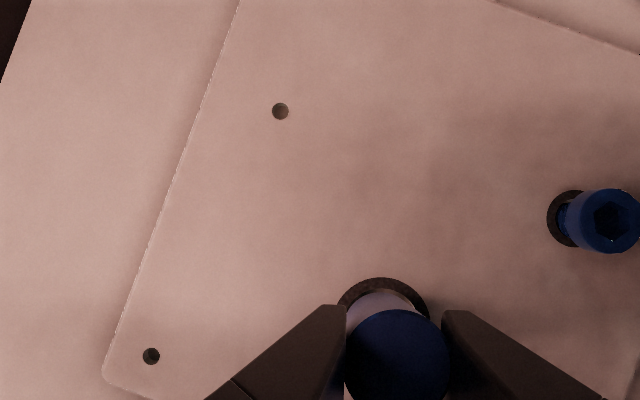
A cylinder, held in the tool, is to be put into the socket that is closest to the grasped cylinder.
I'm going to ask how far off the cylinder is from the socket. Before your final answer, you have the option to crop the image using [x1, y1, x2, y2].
[290, 190, 500, 400]
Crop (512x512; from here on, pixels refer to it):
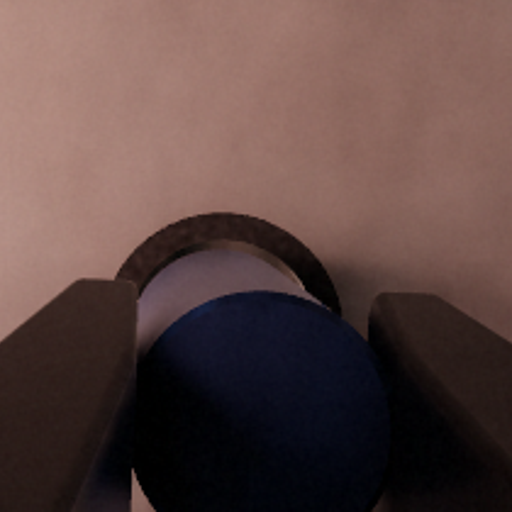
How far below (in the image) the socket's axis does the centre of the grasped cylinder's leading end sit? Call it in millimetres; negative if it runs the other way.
-0.1
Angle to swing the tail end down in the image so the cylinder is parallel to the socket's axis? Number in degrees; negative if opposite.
4
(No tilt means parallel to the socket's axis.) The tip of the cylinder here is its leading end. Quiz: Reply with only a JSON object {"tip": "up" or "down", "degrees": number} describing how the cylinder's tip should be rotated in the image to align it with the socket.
{"tip": "up", "degrees": 4}
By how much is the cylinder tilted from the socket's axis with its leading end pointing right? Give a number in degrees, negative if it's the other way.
1
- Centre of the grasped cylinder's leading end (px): (220, 339)
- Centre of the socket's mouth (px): (222, 334)
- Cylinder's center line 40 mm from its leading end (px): (253, 404)
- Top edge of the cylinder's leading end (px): (219, 248)
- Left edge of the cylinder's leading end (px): (129, 339)
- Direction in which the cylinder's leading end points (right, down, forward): [0.04, 0.09, 1.00]
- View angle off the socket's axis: 11 degrees
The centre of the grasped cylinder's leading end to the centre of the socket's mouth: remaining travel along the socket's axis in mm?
Can't tell exactly when looking along the axis: probably 0 to 15 mm. A look from the side would help.
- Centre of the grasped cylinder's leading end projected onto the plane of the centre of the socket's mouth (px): (217, 333)
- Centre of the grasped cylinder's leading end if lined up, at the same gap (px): (225, 340)
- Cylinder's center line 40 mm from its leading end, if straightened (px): (269, 448)
